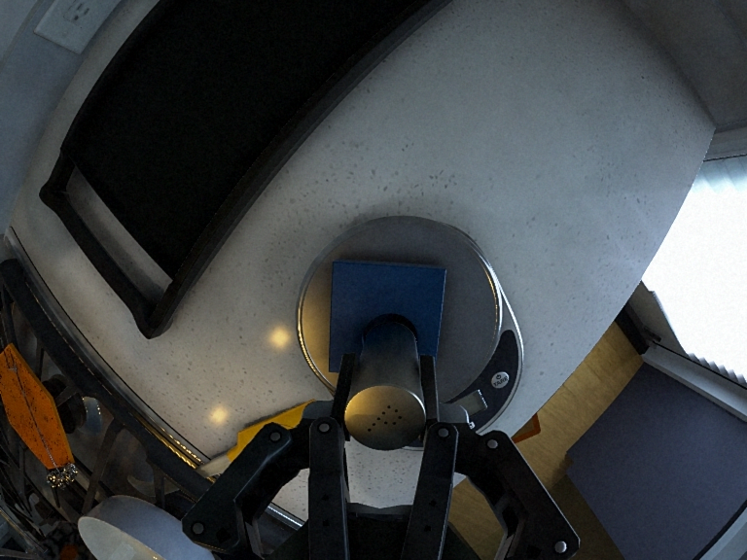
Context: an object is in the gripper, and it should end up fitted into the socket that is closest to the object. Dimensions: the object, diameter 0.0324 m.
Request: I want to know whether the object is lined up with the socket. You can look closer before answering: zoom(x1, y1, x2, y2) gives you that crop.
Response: zoom(320, 270, 500, 450)
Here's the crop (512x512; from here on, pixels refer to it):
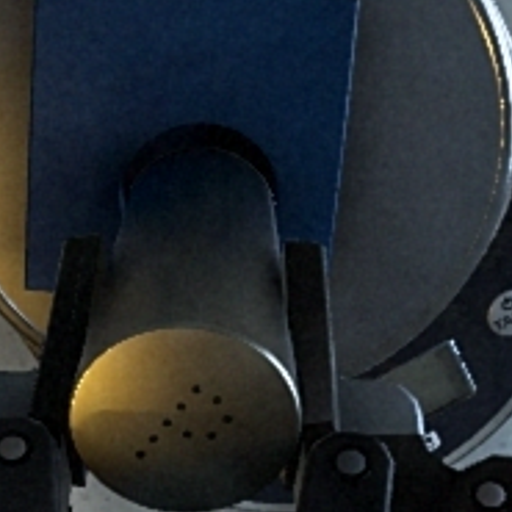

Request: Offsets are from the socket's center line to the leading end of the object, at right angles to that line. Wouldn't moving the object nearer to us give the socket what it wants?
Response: Yes

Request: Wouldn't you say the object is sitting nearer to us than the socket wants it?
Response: No

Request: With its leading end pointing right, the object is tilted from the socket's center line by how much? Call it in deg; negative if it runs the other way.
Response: 3
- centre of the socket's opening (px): [199, 199]
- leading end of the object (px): [200, 217]
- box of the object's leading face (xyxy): [124, 145, 275, 286]
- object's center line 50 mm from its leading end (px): [192, 323]
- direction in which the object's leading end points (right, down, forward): [0.07, -0.16, 0.98]
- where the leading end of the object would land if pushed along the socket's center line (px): [199, 210]
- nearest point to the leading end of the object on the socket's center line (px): [200, 206]
